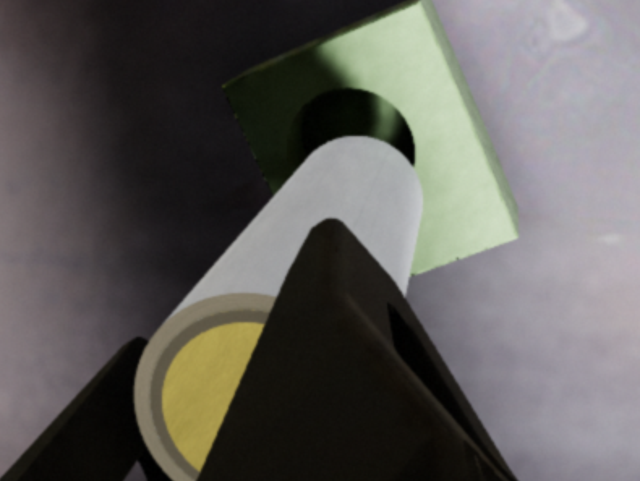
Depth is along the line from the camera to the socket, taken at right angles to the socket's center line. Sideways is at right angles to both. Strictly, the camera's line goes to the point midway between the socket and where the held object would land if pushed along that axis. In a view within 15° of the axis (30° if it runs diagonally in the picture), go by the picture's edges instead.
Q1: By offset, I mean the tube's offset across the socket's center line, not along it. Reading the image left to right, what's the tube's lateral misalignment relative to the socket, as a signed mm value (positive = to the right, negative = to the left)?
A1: +6.8 mm
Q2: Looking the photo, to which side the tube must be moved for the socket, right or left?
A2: Left
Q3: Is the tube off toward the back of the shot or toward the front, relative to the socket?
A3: Toward the back
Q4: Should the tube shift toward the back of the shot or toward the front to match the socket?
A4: Toward the front
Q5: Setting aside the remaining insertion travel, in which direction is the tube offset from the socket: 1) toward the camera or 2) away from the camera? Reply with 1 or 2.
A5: 2
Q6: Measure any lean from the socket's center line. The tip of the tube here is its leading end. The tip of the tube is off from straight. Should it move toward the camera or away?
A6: toward
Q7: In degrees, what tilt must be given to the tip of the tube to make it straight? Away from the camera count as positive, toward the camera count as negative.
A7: -4.5°
